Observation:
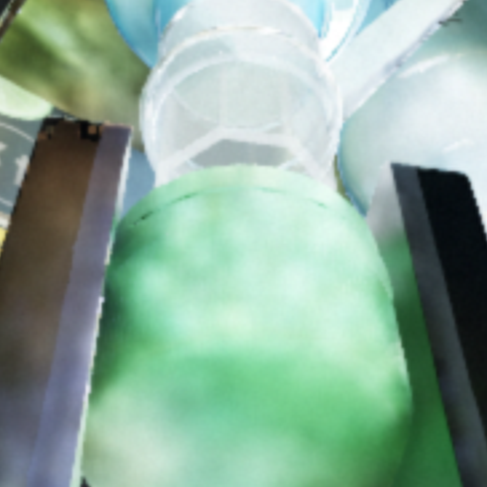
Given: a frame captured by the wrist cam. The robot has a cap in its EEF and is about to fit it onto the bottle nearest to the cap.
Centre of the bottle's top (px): (242, 205)
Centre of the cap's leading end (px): (241, 277)
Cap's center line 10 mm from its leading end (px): (243, 362)
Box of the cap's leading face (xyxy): [102, 163, 379, 374]
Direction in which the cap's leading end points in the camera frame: [-0.03, -0.50, 0.86]
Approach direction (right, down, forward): [-0.03, -0.50, 0.87]
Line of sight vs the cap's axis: 41.9°
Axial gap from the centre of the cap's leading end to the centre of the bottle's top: 16.2 mm

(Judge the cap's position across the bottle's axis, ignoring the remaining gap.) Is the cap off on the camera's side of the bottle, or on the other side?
the camera's side
